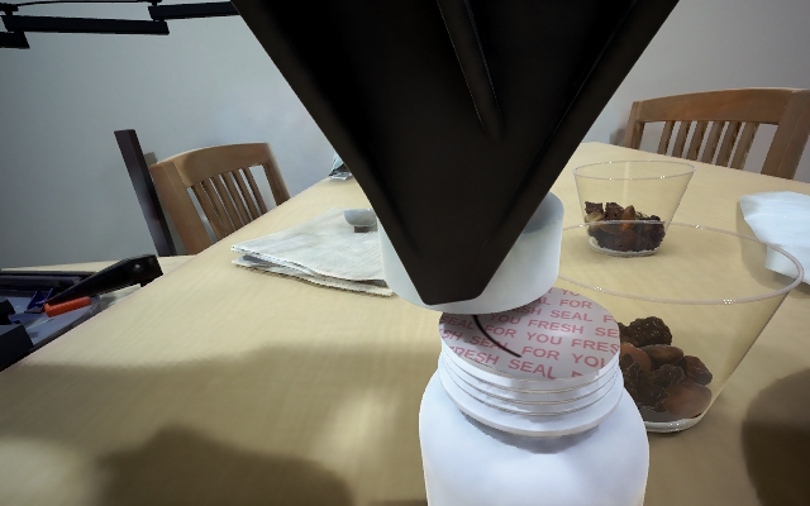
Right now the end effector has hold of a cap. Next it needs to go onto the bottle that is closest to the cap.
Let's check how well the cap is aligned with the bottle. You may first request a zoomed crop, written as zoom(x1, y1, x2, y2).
zoom(270, 76, 700, 506)
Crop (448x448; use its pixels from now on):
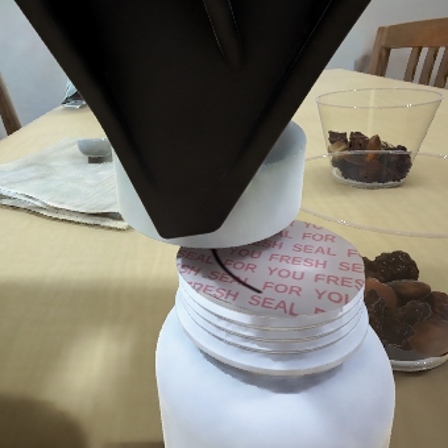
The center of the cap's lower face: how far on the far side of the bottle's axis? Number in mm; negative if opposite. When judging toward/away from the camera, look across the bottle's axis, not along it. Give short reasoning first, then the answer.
Bottom at (205, 196), bottle at (267, 253)
Gap along the axis ≈ 5.3 mm
Pushed straight on, it lands at (206, 215)
Its miss has a component of 37.2 px away from the camera
Scale that way ≈ 2.02 px/mm
Offset = 37.2 / 2.02 = 18.4 mm
So: +18.4
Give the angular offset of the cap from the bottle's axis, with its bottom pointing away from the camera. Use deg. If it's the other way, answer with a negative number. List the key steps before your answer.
If it were straight, the cap would be seen about 68° from end-on
It's seen about 61° from end-on
Its upper end leans 68 - 61 = 7° toward the camera, so its bottom points away from the camera
So: +7
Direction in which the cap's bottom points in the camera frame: [0.09, 0.89, 0.45]
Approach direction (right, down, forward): [0.11, 0.93, 0.34]
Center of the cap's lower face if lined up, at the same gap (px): (267, 229)
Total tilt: 7°
